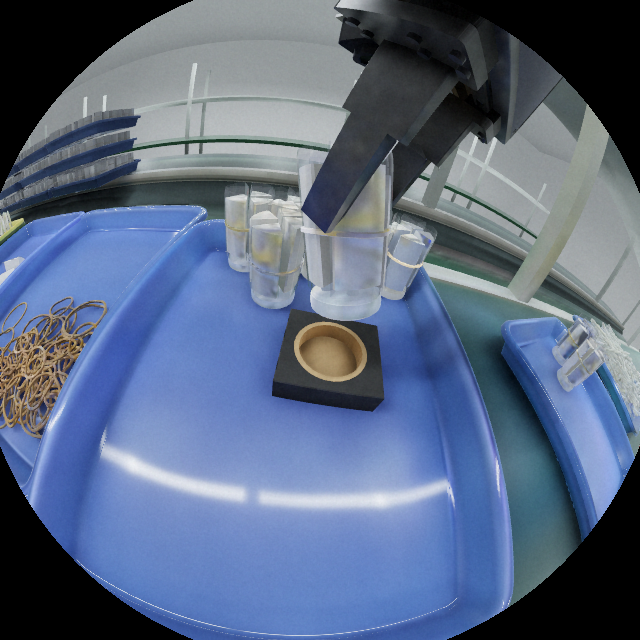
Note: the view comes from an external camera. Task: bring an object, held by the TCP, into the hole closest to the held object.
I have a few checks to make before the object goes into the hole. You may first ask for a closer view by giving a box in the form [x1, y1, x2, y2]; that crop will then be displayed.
[220, 150, 500, 430]
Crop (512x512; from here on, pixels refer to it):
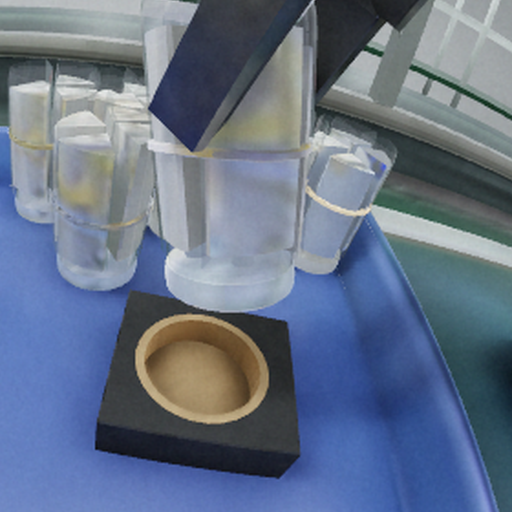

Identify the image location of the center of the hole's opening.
(203, 363)

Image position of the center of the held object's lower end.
(229, 283)

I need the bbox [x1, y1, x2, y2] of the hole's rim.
[144, 320, 260, 414]

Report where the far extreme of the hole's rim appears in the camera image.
(218, 324)

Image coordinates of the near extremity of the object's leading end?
(214, 313)

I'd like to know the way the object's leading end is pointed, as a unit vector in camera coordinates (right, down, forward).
[0.04, 0.87, 0.49]

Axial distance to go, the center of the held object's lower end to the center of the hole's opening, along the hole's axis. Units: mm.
33.1 mm

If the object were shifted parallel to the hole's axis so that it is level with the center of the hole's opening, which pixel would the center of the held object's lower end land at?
(204, 355)

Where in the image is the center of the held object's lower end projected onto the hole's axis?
(230, 291)

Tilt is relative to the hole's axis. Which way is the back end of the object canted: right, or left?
It's canted left.

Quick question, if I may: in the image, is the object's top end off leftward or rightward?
It is off 17° leftward.

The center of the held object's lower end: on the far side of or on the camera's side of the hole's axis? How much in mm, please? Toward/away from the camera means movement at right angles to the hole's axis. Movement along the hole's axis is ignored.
Far side, 3.6 mm

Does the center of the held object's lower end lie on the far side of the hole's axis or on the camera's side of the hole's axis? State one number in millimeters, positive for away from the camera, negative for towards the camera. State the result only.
3.6

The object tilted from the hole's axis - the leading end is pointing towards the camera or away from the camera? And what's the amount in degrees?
Towards, 11°

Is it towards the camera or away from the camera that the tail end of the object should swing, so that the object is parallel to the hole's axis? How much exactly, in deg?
Towards, 11°
